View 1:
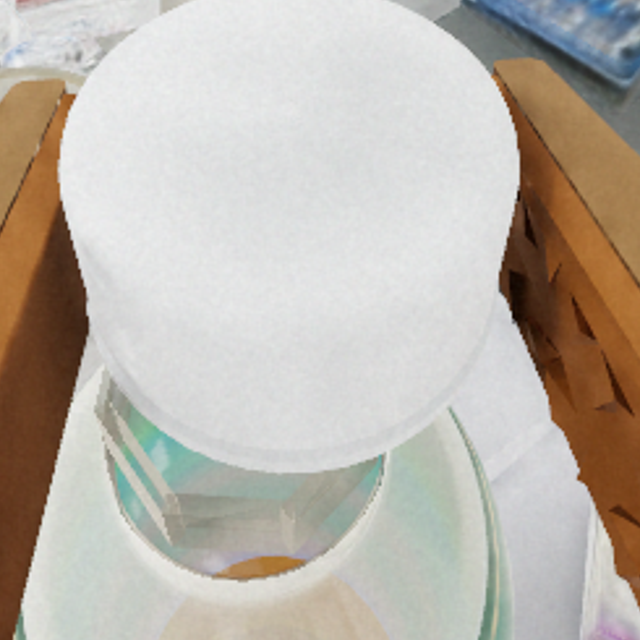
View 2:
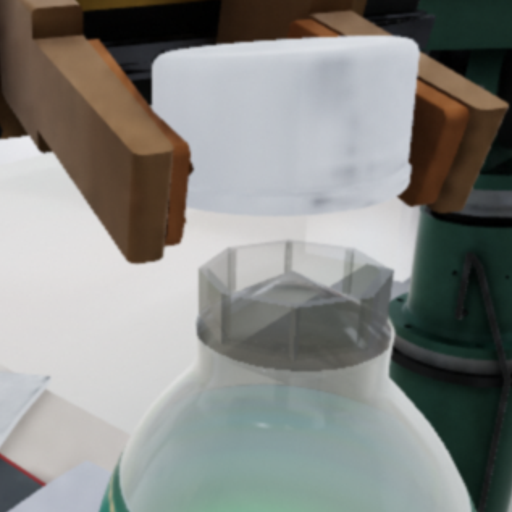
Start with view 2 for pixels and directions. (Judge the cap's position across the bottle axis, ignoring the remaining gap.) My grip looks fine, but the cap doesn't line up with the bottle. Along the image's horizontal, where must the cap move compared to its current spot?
To the right of it.

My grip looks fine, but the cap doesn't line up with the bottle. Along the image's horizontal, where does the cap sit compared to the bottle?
To the left of it.

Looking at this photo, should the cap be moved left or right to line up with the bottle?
It should be moved right.

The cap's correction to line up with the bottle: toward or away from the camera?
Away
